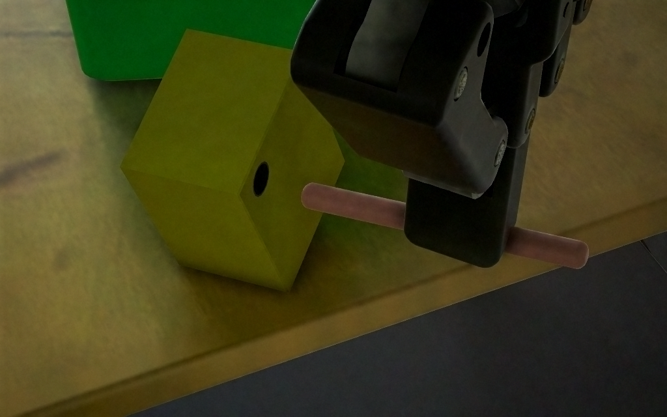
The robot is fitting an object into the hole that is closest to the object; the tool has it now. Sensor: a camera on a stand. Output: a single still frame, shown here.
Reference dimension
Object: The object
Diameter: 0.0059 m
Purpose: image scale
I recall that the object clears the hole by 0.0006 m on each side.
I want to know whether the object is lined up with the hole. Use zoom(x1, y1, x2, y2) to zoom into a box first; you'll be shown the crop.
zoom(210, 70, 460, 320)
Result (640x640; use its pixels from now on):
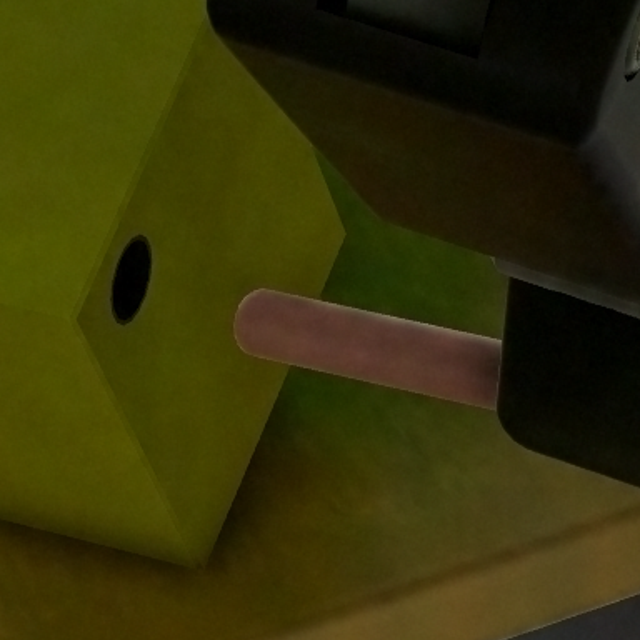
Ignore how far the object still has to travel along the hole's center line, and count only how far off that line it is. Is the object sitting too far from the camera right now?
No
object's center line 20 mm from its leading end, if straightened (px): (452, 367)
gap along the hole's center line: 12 mm
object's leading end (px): (240, 318)
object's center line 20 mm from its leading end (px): (452, 364)
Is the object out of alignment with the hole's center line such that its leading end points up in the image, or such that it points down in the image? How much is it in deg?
down, 1°
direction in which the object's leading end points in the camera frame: [-0.91, -0.20, 0.37]
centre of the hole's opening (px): (131, 280)
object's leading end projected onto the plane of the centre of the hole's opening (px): (121, 290)
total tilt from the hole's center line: 1°
